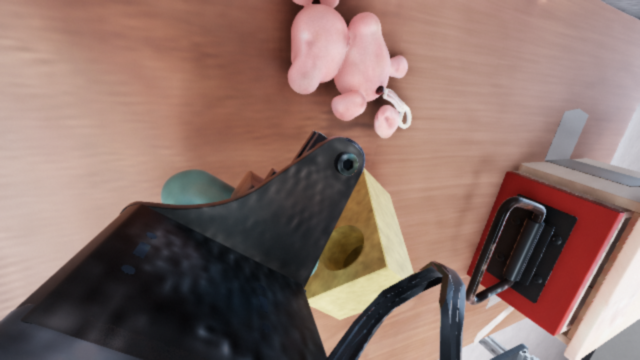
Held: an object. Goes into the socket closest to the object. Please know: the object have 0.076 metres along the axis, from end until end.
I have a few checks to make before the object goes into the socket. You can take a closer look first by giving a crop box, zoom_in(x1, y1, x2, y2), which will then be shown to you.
zoom_in(90, 0, 450, 360)
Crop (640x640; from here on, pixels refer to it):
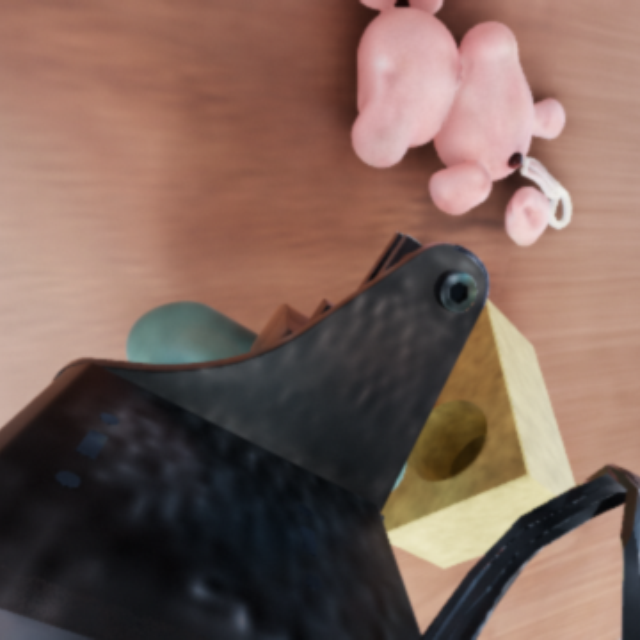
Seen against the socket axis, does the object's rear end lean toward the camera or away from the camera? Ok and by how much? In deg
away, 21 degrees
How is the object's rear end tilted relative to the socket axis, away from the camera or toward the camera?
away
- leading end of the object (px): (398, 478)
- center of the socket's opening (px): (444, 439)
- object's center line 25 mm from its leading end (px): (320, 431)
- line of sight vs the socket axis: 44 degrees
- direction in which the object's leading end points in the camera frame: [0.79, 0.56, 0.26]
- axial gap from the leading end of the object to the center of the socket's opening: 8.7 mm
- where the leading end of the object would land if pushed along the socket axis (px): (417, 489)
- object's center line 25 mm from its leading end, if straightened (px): (333, 440)
